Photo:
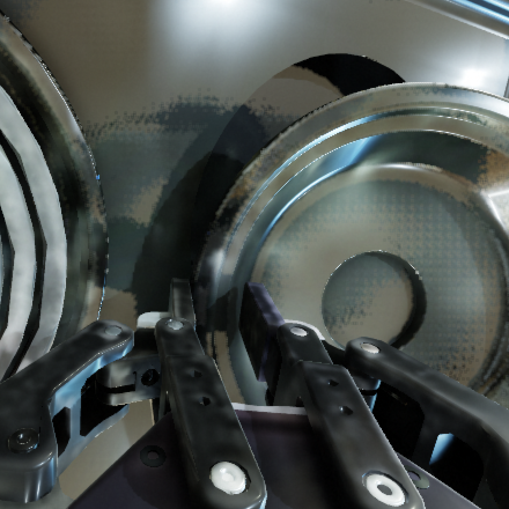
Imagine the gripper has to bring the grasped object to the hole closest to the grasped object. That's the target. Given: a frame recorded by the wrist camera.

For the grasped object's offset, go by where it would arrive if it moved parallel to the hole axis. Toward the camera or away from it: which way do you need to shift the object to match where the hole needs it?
Toward

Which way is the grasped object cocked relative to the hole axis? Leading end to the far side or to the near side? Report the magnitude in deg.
22° to the far side

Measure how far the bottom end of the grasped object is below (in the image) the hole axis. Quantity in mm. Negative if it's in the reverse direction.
31

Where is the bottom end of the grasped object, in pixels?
[368, 302]

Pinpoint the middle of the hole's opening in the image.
[329, 224]

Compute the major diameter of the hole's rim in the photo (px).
325

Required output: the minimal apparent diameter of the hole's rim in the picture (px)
239

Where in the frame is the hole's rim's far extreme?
[423, 260]

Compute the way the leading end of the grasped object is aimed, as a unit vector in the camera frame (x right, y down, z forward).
[-0.03, -0.10, 0.99]

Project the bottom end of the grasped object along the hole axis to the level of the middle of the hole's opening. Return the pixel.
[320, 281]
